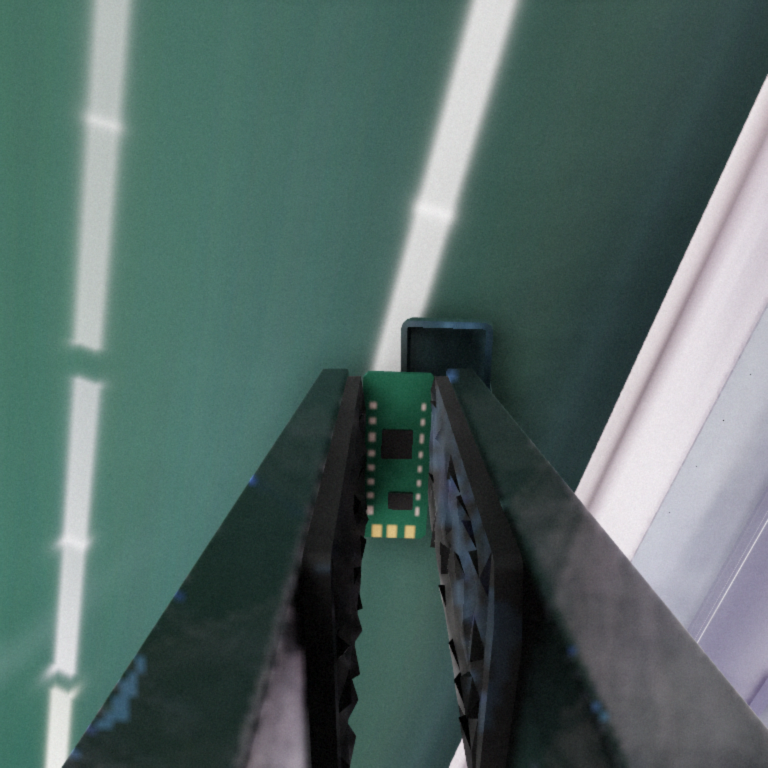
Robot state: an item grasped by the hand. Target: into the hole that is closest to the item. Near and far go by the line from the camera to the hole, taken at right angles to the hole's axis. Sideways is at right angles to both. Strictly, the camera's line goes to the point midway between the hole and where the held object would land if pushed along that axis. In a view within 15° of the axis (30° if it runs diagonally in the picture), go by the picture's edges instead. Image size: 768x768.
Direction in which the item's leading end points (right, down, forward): [0.00, -0.30, 0.95]
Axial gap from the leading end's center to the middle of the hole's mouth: 9.3 mm
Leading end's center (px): x=395, y=456
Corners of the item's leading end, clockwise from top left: x=363, y=370, x=436, y=372, x=424, y=534, x=359, y=532
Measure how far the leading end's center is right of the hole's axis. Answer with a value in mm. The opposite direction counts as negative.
-4.6
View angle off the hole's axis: 20°
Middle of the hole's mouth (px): x=443, y=416
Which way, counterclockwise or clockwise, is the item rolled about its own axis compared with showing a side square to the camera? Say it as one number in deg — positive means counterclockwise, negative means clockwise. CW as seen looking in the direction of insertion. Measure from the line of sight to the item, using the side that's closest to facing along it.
-5
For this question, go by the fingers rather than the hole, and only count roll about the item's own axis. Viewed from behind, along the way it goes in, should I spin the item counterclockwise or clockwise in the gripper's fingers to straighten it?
counterclockwise
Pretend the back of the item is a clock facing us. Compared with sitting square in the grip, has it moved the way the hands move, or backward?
It has moved the way the hands move, 2°.
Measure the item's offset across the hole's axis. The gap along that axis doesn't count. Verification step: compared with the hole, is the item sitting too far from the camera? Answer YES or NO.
YES
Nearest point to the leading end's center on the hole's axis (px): x=436, y=436
